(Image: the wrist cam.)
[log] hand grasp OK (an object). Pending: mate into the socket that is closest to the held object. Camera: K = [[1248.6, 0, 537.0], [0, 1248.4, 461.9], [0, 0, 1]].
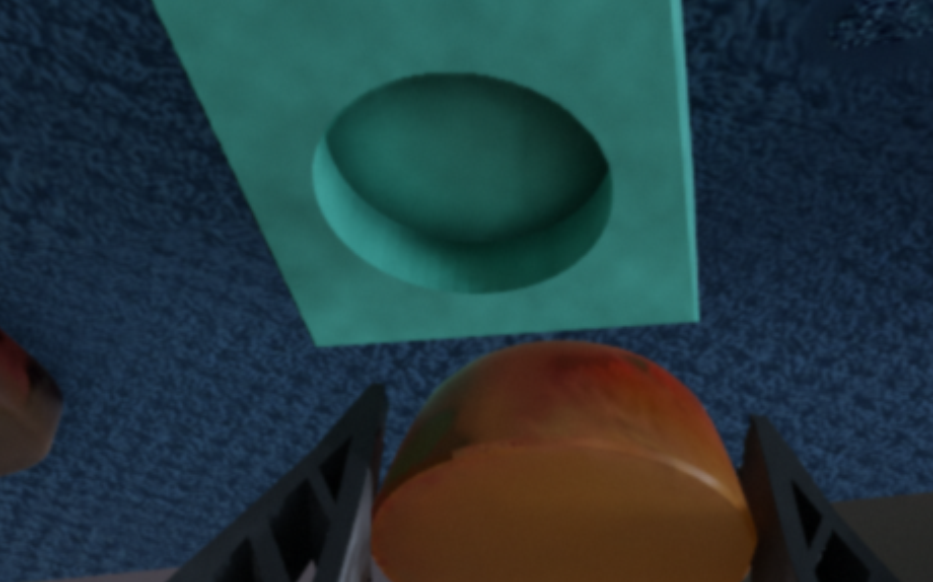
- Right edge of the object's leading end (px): [705, 435]
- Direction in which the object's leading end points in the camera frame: [0.04, -0.82, 0.57]
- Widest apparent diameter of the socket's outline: 301 px
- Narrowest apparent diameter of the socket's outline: 218 px
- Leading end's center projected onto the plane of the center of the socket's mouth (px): [573, 187]
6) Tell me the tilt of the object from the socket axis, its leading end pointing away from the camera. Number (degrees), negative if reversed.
1.0
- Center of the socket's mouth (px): [463, 194]
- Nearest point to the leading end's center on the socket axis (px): [438, 429]
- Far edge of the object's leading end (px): [554, 501]
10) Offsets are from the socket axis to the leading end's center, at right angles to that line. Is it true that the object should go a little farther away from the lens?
Yes
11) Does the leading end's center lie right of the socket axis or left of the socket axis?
Right
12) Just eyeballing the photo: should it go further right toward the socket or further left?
It should go further left.
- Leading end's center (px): [565, 425]
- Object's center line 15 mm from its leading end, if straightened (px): [560, 543]
